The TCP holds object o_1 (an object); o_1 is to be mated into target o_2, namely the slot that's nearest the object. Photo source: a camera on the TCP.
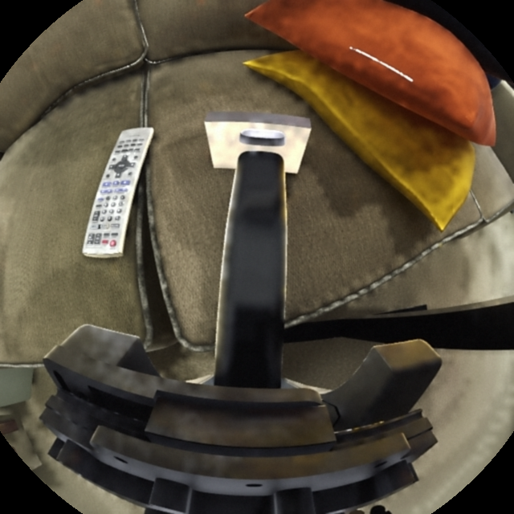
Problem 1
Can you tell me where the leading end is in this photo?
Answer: (261, 155)

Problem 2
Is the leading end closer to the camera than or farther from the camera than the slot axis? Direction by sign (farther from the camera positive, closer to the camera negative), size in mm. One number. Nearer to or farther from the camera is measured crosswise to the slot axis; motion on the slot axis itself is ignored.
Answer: +7.4

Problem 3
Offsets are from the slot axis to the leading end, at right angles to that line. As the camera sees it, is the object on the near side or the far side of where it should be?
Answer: the far side

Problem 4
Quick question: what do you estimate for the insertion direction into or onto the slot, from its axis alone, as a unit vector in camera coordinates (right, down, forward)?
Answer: [0.06, -0.96, 0.27]

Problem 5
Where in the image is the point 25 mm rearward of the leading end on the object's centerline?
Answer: (259, 177)

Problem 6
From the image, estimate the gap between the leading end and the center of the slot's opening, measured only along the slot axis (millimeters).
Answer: 17.3

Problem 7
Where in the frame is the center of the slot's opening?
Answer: (262, 138)

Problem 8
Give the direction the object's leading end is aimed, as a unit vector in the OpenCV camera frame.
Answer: [0.06, -0.97, 0.25]

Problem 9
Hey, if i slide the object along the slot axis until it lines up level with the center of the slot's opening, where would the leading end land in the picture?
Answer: (262, 143)

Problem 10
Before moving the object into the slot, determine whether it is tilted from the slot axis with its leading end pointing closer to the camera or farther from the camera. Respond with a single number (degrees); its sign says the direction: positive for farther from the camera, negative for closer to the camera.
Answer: -1

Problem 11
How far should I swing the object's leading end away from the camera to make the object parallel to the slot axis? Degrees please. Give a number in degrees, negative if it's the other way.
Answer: +1
